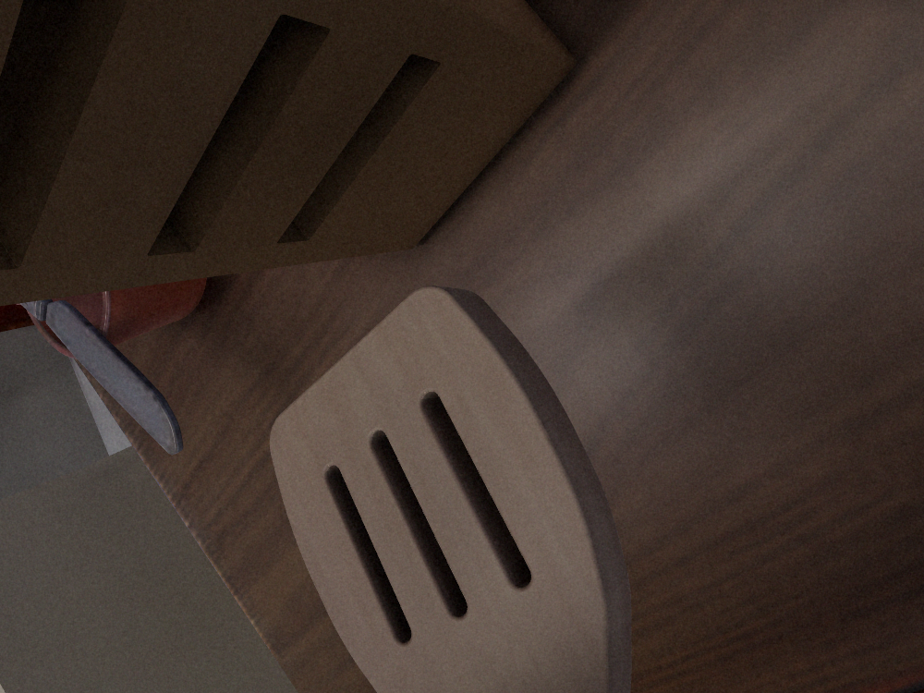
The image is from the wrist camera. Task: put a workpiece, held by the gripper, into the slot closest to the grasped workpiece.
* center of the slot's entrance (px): [230, 152]
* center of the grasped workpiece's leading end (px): [354, 358]
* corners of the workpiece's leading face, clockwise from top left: [264, 427], [423, 275], [457, 280], [302, 422]
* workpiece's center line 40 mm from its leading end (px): [492, 641]
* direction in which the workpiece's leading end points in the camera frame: [-0.46, -0.83, 0.31]
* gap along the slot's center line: 36.7 mm

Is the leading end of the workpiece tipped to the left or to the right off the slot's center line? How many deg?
right, 9°

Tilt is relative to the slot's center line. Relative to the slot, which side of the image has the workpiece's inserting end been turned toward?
Right

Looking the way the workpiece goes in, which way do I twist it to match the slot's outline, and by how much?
Counterclockwise, 3°

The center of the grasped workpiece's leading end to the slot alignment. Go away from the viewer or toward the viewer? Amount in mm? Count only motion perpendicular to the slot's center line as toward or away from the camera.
away, 0.9 mm

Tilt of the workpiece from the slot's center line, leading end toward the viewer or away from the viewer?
away

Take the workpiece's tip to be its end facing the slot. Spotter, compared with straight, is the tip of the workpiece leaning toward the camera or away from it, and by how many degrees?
Away from the camera, 9°

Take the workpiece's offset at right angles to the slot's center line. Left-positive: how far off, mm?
2.8 mm

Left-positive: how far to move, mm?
-2.8 mm
